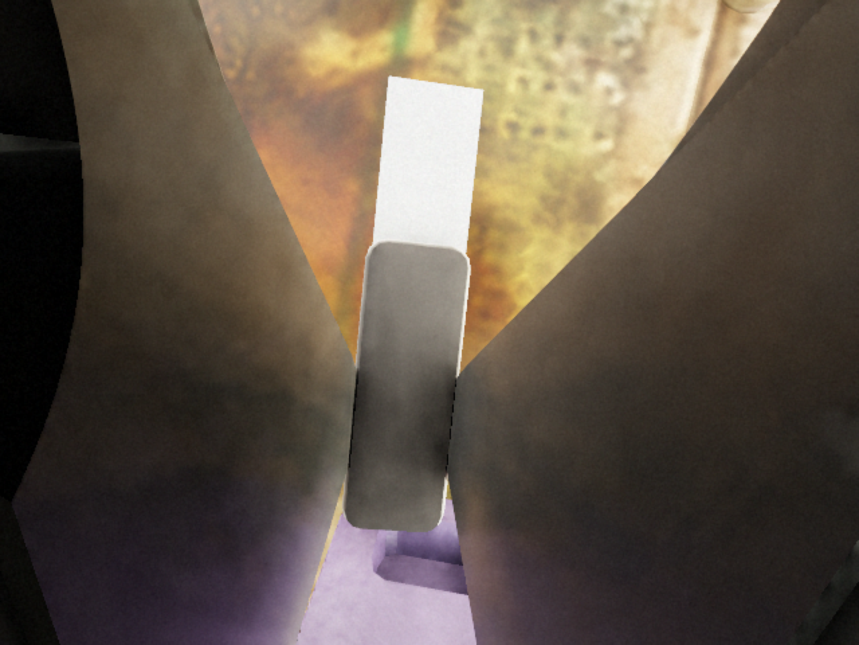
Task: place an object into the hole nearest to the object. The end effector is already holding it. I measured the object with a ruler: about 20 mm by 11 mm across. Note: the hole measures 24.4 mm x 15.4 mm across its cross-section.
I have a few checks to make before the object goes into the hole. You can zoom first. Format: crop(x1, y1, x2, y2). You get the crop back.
crop(70, 140, 570, 640)
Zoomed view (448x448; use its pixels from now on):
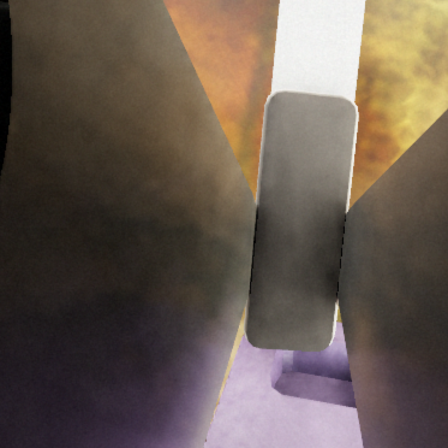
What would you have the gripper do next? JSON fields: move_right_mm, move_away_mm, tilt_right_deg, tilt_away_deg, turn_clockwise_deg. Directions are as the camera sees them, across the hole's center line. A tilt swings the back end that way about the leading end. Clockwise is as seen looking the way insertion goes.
{"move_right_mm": 9.0, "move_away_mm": 0.5, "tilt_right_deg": 0, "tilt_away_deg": -25, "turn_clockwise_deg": 10}
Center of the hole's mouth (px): [324, 369]
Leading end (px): [287, 343]
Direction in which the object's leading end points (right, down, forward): [-0.10, 0.99, 0.06]
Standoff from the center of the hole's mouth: 8 mm
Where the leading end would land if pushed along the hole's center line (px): [286, 366]
